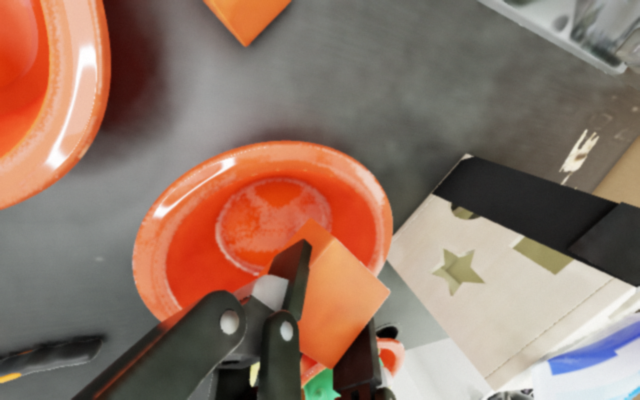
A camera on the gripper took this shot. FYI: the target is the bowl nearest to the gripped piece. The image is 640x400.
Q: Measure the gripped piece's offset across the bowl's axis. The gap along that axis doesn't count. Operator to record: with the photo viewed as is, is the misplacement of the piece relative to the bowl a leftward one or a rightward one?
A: Rightward

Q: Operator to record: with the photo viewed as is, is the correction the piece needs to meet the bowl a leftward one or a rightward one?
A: Leftward

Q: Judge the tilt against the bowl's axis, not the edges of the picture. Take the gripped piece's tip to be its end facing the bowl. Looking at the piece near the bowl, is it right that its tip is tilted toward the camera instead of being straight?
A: No

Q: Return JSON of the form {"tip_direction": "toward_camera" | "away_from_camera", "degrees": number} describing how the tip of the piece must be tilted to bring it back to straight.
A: {"tip_direction": "toward_camera", "degrees": 19}

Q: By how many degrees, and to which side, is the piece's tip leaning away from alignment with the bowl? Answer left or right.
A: 7 degrees, left

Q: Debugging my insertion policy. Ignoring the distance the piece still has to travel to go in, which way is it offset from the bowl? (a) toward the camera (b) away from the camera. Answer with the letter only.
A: a

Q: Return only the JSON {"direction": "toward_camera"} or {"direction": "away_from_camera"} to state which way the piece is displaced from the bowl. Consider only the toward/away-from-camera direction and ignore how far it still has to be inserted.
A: {"direction": "toward_camera"}
